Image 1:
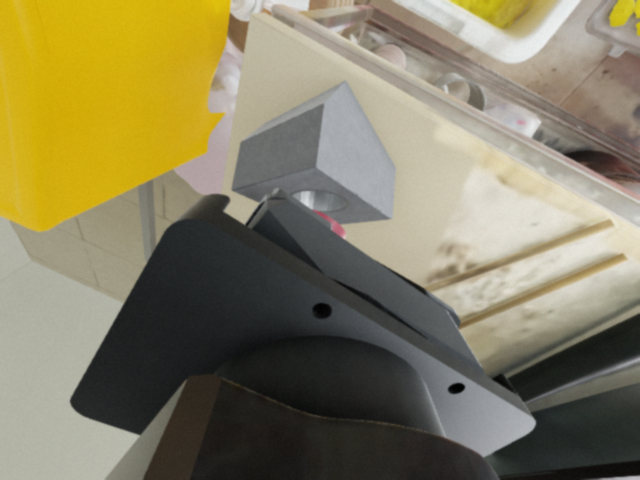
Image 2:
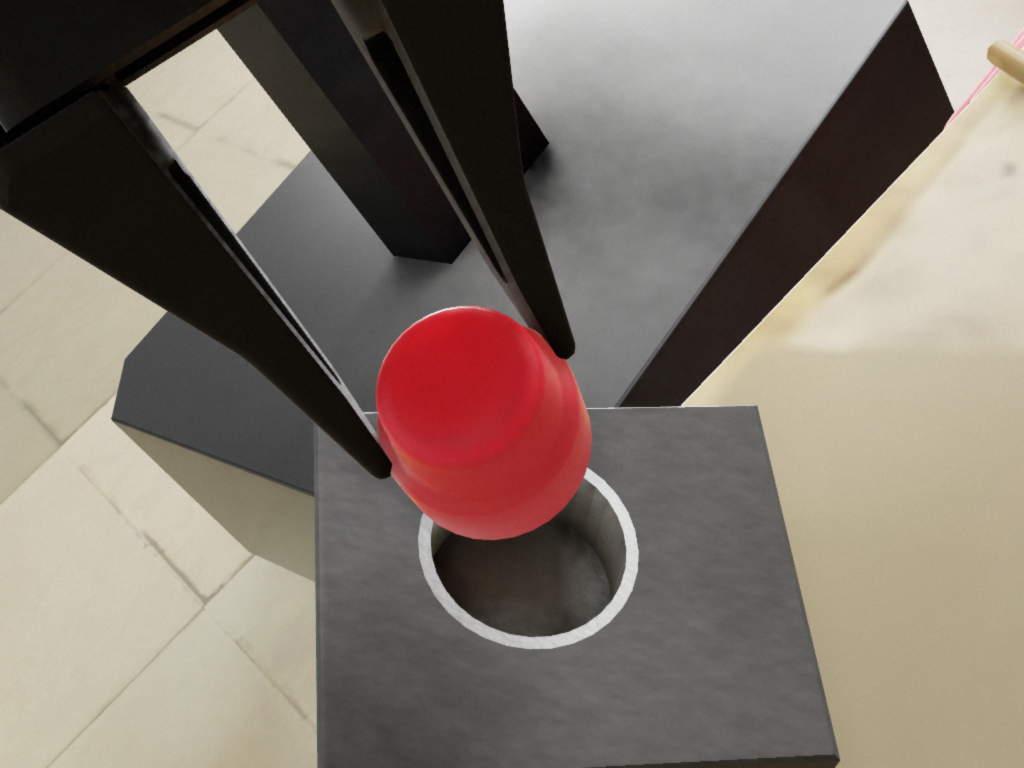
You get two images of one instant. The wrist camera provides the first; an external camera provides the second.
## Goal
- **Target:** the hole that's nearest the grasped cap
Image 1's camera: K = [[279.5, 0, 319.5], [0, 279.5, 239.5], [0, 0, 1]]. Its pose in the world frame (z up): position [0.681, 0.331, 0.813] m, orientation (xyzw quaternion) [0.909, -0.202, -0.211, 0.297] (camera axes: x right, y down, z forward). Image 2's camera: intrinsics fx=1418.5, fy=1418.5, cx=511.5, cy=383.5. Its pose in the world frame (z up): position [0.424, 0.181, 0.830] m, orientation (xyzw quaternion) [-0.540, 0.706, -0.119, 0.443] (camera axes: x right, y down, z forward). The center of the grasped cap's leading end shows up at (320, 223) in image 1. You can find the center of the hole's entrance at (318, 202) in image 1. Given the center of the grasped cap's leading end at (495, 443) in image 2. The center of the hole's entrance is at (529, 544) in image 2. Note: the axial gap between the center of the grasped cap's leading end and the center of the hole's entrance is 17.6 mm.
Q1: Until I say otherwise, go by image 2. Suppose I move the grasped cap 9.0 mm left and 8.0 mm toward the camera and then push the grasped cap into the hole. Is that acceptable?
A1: No. That move goes the wrong way. Tilt the grasped cap's rear end 13° right and 17° away from the camera, pivoting on its leading end. Shift the grasped cap 9.0 mm right and 8.0 mm toward the camera. Then push it straight in.
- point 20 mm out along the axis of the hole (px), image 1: (314, 231)
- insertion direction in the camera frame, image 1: [0.12, -0.97, 0.22]
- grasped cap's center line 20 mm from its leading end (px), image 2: (471, 402)
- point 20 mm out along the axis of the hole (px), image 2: (541, 484)
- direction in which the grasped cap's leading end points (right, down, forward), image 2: [0.18, 0.36, 0.92]
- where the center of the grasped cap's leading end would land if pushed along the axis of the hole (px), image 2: (486, 497)
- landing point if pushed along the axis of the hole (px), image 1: (323, 195)
